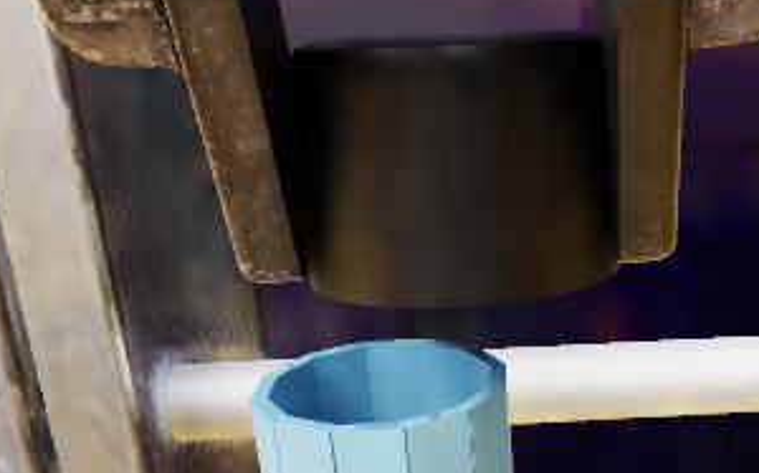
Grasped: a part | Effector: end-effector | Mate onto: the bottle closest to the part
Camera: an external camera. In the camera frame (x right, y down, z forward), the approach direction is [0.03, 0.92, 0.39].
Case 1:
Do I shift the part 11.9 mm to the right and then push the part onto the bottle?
No. That move goes the wrong way. Swing the part's upper end 4.2° nearer to the camera, pivoting on its leading end. Move the part 11.9 mm to the left. Then slide it straight on.
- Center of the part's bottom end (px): (468, 272)
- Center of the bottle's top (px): (381, 379)
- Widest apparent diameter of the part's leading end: 309 px
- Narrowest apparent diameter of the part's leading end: 61 px
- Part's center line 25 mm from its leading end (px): (450, 60)
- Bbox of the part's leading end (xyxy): [311, 244, 619, 308]
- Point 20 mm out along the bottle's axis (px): (363, 223)
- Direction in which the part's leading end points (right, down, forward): [0.04, 0.95, 0.32]
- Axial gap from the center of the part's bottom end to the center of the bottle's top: 13.0 mm
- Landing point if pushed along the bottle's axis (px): (475, 371)
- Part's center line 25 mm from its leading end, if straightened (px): (451, 61)
